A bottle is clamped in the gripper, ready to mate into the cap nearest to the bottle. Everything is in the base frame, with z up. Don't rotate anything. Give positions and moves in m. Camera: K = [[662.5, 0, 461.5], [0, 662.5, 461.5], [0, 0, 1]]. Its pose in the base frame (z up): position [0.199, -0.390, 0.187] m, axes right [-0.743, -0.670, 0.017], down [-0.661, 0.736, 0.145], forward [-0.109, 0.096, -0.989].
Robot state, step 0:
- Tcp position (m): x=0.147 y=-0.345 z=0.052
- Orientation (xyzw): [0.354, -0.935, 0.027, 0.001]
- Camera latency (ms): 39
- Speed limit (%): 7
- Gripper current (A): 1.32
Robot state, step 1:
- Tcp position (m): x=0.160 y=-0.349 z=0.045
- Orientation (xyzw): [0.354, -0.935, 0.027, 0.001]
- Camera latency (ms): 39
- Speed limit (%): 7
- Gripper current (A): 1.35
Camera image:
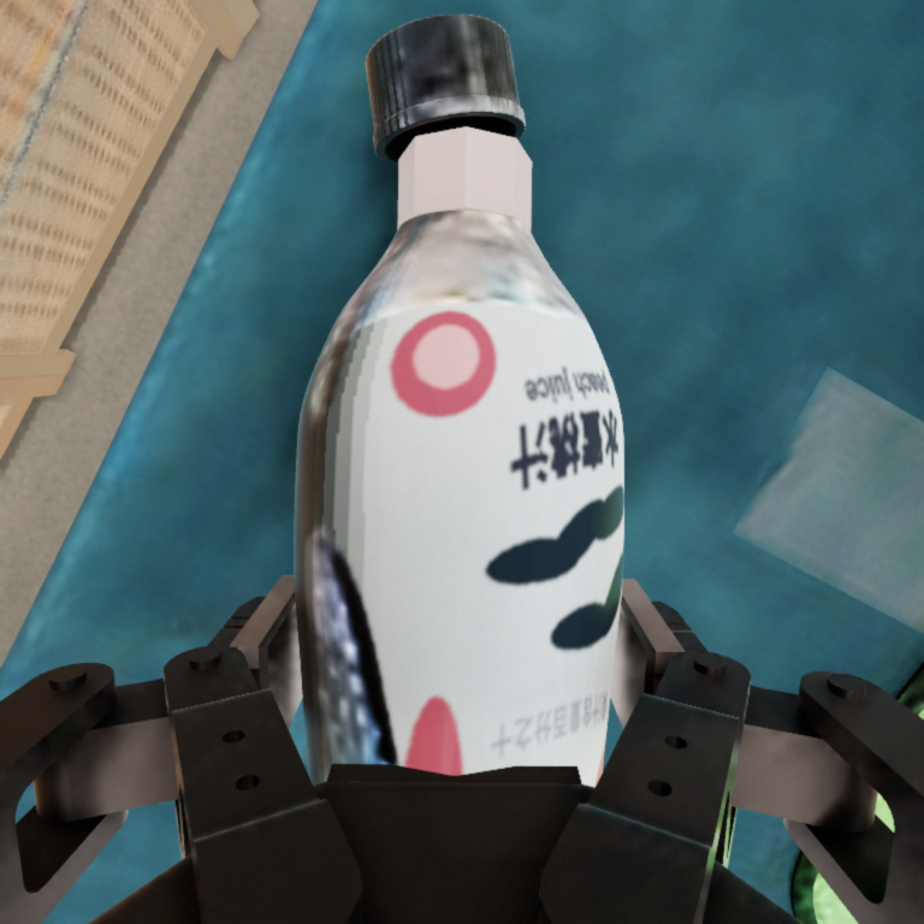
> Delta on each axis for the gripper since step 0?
x=0.013 y=-0.004 z=-0.007

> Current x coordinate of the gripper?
0.160
